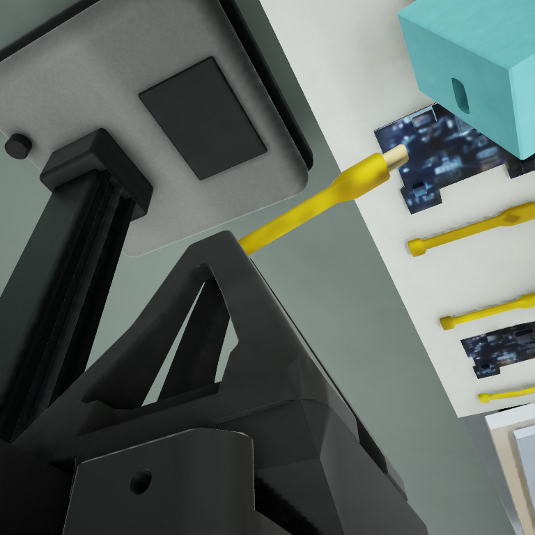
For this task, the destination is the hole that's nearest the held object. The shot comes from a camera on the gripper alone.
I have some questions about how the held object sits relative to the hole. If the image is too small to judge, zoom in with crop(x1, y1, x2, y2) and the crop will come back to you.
crop(230, 0, 530, 300)
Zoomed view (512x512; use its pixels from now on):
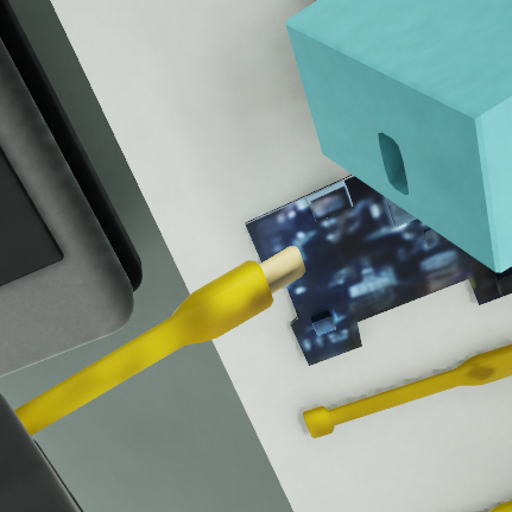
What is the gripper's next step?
Shift the held object 5 mm toward the top of the picture and 5 mm further from the camera. Then guide it straight in.
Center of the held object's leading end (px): [300, 258]
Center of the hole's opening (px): [393, 164]
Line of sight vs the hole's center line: 69 degrees
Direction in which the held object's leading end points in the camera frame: [0.86, -0.50, -0.11]
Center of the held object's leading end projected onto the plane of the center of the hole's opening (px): [419, 185]
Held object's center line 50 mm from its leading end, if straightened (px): [49, 414]
